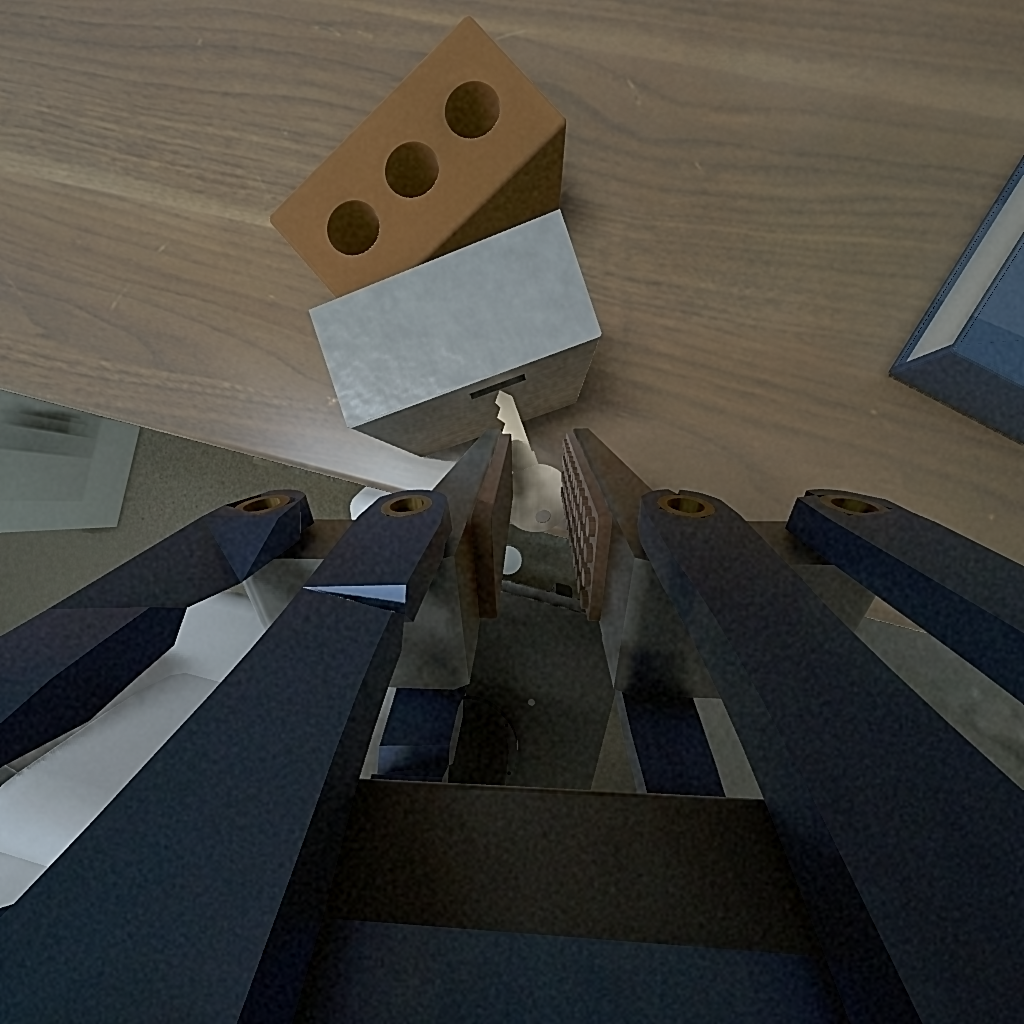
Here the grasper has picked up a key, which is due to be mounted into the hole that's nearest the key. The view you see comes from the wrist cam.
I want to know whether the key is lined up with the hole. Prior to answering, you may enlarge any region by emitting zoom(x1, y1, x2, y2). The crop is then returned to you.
zoom(350, 360, 600, 610)
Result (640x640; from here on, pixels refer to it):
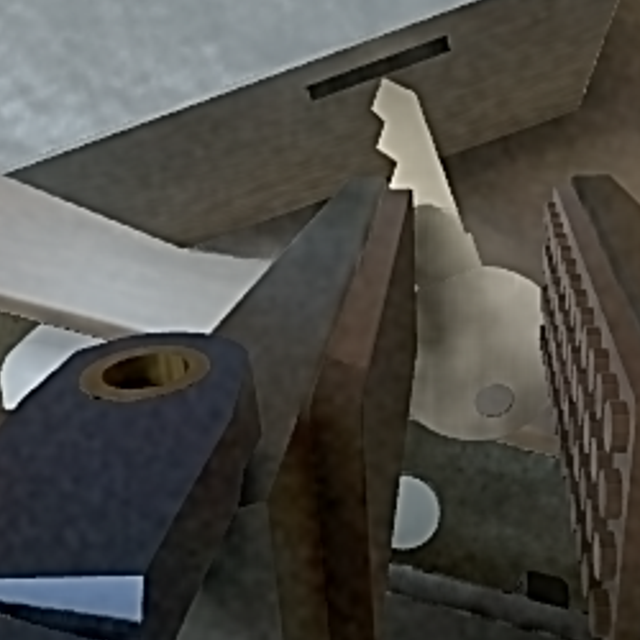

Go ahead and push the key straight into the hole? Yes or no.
Yes. It's lined up and straight, so push it straight in.

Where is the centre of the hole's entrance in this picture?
(378, 68)

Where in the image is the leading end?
(385, 79)

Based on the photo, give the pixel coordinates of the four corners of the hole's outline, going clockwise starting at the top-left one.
(303, 87), (449, 33), (450, 50), (311, 101)

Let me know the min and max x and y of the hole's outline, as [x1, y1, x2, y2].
[303, 33, 450, 101]

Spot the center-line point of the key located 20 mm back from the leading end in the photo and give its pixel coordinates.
(437, 236)

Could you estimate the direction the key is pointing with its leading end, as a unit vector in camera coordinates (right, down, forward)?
[-0.32, -0.95, -0.02]

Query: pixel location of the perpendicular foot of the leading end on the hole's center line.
(382, 80)

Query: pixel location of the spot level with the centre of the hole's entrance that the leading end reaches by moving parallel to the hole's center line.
(381, 67)
